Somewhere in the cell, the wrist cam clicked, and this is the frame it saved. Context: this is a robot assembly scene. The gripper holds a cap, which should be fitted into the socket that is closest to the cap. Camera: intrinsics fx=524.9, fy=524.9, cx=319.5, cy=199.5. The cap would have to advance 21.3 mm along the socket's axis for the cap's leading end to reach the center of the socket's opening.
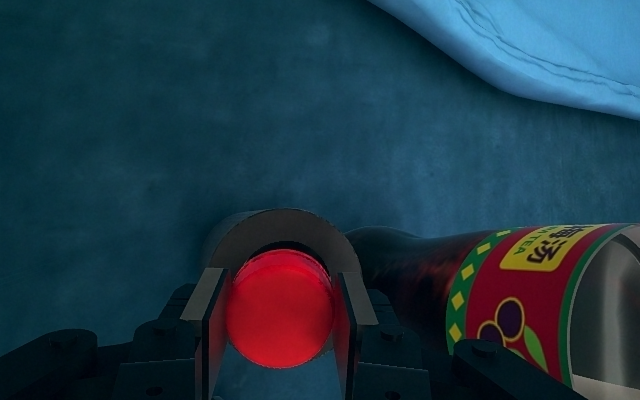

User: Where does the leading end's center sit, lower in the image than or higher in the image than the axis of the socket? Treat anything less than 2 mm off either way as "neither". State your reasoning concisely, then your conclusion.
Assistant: Leading end at (282, 298), socket at (284, 287)
Gap along the axis ≈ 21.3 mm
Pushed straight in, it lands at (284, 287)
Its miss has a component of 0.7 px toward the bottom of the picture
Scale that way ≈ 2.91 px/mm
Offset = 0.7 / 2.91 = 0.2 mm
So: neither
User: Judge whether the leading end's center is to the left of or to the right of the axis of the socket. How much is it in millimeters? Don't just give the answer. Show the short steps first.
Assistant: Leading end at (282, 298), socket at (284, 287)
Gap along the axis ≈ 21.3 mm
Pushed straight in, it lands at (284, 287)
Its miss has a component of 0.3 px left
Scale that way ≈ 2.91 px/mm
Offset = 0.3 / 2.91 = 0.1 mm
So: Left, 0.1 mm
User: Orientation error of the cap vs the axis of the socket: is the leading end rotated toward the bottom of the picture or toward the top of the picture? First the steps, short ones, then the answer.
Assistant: Leading end at (282, 298)
10 mm back along its center line: (281, 311)
If it were straight, that would be at (281, 304)
The difference has a component of 6.1 px toward the bottom of the picture
At about 3.52 px/mm, that's 6.1 / 3.52 = 1.7 mm
Its back end leans asin(1.7 / 10) = 10° that way, so its leading end points toward the top of the picture
So: Up
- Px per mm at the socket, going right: 2.9
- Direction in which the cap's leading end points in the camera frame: [-0.06, -0.16, 0.98]
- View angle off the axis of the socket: 9°
